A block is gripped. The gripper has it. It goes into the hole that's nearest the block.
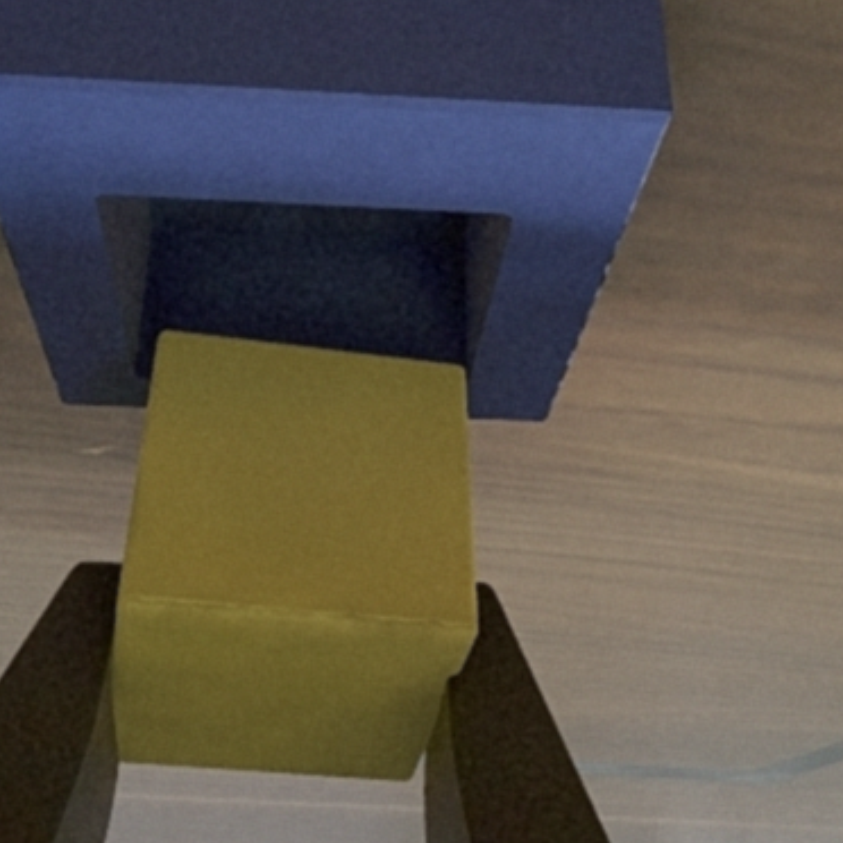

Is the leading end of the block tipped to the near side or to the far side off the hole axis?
far side

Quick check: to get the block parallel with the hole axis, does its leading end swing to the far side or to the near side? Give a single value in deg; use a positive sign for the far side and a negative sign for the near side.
-14

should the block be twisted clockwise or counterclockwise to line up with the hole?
counterclockwise

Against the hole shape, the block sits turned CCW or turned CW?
CW

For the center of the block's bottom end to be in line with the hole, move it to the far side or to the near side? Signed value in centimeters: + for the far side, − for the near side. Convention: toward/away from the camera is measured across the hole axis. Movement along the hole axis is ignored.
-1.7

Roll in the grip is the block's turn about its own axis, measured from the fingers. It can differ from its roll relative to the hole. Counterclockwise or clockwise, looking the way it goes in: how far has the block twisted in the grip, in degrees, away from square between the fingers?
clockwise, 5 degrees

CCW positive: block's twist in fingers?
-5°
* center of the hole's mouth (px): (304, 305)
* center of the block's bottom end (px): (295, 437)
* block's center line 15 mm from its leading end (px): (286, 589)
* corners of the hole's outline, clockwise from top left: (93, 193), (514, 214), (466, 390), (135, 378)
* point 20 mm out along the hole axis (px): (292, 559)
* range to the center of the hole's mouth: 10.3 cm
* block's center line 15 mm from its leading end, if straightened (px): (287, 609)
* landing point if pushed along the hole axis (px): (297, 401)
